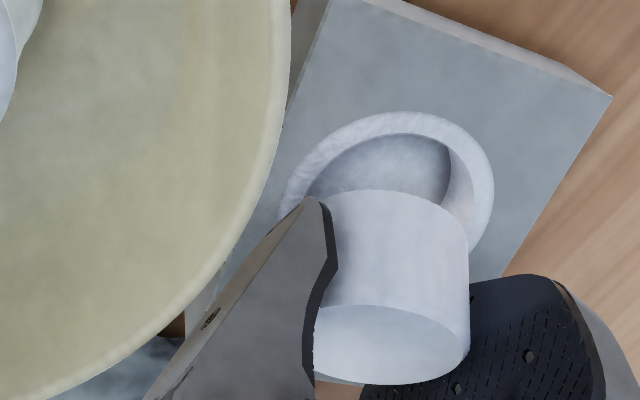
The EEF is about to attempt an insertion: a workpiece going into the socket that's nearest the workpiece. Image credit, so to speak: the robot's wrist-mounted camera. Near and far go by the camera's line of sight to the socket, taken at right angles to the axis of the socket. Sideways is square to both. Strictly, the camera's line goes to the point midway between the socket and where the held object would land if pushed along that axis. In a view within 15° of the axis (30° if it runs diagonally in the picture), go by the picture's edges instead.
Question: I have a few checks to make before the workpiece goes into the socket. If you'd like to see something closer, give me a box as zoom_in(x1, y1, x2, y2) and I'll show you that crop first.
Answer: zoom_in(150, 0, 520, 370)
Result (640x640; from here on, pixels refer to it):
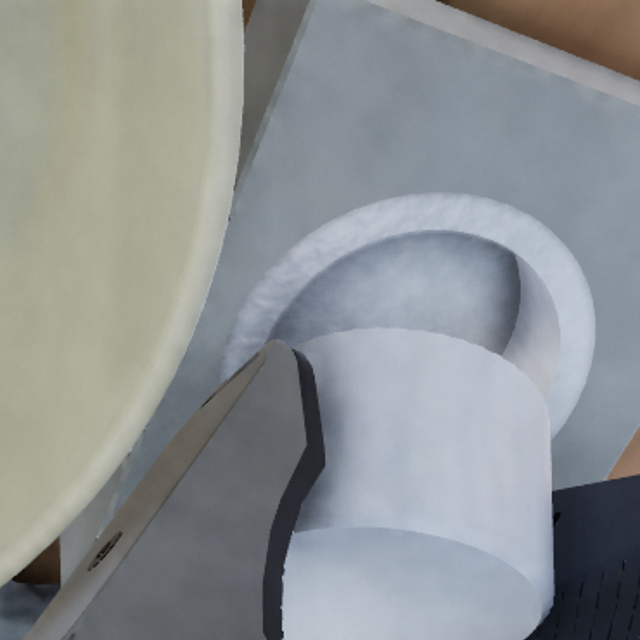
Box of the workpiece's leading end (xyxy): [248, 327, 548, 497]
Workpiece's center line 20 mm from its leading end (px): x=385, y=570
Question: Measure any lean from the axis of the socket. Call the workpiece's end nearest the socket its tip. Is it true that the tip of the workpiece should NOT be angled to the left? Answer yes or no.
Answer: no
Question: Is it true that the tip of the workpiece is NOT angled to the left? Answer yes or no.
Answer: yes
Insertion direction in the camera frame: [-0.19, -0.51, 0.84]
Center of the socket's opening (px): x=411, y=372
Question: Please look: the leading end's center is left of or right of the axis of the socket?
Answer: Left
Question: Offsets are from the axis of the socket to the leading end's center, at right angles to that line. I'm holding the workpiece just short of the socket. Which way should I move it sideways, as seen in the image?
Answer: Right.
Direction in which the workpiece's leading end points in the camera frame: [0.12, -0.79, 0.61]
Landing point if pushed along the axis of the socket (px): x=376, y=380
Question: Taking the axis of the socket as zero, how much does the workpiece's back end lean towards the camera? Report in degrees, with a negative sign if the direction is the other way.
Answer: -13
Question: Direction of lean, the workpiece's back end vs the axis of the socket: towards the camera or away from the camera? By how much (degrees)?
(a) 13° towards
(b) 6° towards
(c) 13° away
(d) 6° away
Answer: c
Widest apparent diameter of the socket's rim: 315 px
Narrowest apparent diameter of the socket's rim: 252 px
